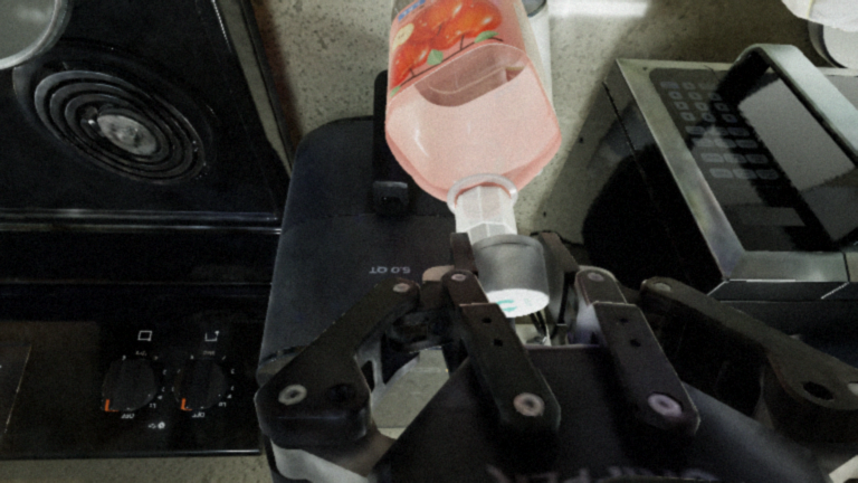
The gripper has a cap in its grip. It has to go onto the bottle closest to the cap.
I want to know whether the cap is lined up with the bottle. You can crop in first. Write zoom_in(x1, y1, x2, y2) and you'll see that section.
zoom_in(420, 150, 600, 330)
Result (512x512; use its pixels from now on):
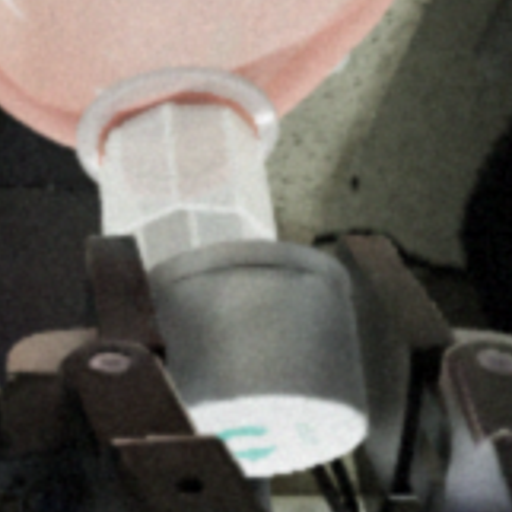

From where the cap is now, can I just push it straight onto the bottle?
Not yet. Swing the cap's rear end 4° closer to the camera, pivoting on its leading end. Move the cap 6.5 mm left and 2.4 mm farther from the camera. Then push it straight on.
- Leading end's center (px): [239, 292]
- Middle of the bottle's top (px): [189, 253]
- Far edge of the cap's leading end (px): [244, 339]
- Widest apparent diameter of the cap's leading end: 218 px
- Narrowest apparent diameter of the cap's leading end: 102 px
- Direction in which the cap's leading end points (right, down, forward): [-0.01, -0.86, 0.50]
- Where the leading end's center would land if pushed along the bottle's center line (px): [231, 238]
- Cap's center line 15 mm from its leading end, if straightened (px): [253, 383]
